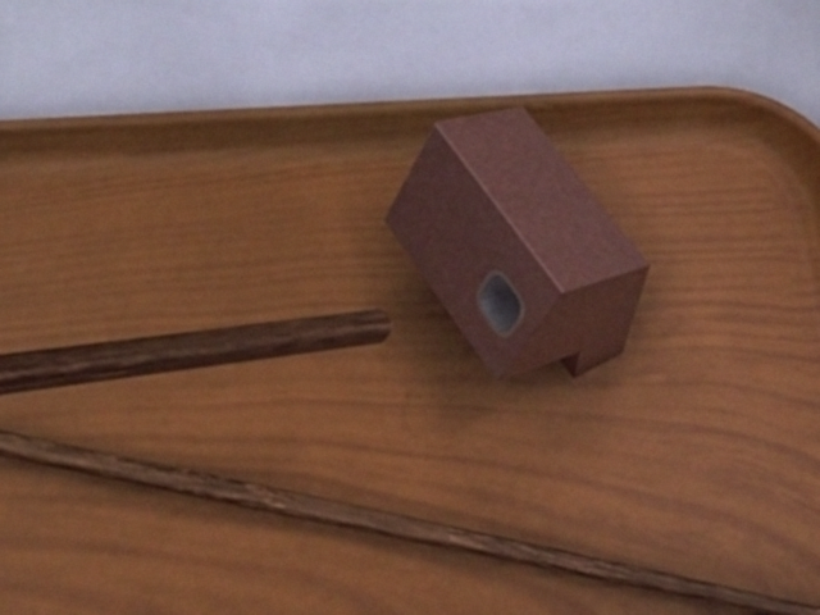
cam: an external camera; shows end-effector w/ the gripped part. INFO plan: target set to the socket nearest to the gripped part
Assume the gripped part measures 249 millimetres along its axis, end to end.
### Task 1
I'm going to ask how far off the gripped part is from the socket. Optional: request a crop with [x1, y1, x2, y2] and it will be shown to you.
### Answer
[260, 110, 600, 450]
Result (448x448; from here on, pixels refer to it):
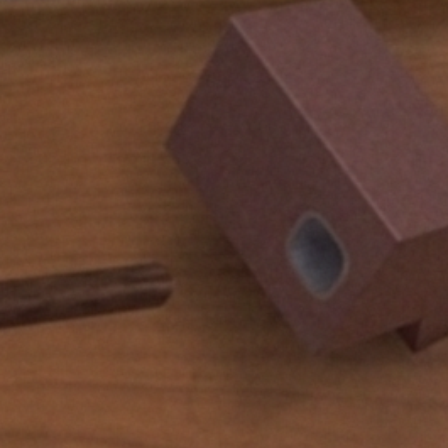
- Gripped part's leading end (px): (162, 284)
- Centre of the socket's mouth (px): (316, 255)
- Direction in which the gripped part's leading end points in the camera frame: [0.82, -0.10, 0.57]
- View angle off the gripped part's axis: 57°
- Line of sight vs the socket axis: 49°
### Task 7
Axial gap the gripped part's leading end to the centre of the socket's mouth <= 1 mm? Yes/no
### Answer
No
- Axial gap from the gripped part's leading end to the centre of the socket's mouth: 35.1 mm
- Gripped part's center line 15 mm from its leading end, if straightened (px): (80, 309)
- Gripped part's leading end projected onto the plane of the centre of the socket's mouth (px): (331, 233)
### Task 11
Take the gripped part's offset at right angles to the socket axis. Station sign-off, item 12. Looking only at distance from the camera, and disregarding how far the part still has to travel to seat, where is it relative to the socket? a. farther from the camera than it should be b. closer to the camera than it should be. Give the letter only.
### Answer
b
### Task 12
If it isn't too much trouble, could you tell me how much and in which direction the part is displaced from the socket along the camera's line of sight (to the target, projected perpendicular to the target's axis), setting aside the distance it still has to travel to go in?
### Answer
5.2 mm toward the camera
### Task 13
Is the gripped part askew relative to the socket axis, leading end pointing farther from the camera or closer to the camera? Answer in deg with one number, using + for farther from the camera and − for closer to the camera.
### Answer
-1
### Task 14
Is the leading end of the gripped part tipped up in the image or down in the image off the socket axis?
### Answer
Down
